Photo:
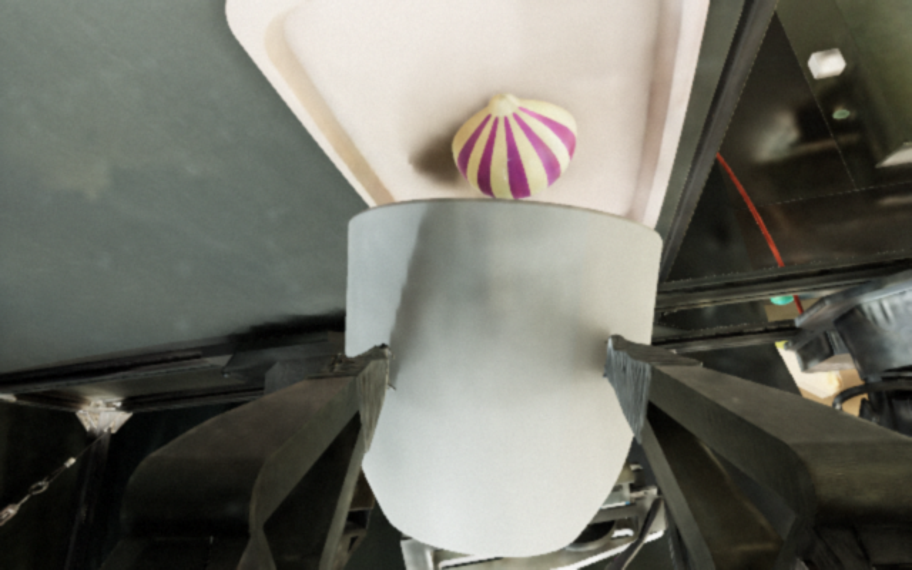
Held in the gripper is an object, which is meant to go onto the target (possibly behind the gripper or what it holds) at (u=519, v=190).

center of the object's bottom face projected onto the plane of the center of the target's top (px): [495, 191]
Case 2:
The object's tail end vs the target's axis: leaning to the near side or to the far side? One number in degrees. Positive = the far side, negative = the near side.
15
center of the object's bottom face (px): [500, 238]
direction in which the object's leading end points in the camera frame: [0.08, -0.99, 0.12]
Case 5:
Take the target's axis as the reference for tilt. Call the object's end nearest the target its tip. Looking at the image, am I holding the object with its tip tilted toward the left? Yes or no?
No
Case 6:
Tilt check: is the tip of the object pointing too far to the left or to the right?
right
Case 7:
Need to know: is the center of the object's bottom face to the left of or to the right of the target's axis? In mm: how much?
10.4 mm left
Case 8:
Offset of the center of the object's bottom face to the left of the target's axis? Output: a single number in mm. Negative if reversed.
10.4
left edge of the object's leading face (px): [359, 231]
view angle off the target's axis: 57°
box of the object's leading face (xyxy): [350, 193, 661, 264]
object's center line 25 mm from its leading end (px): [496, 297]
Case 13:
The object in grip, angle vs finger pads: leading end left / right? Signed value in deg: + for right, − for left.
6
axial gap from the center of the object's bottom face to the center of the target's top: 23.1 mm
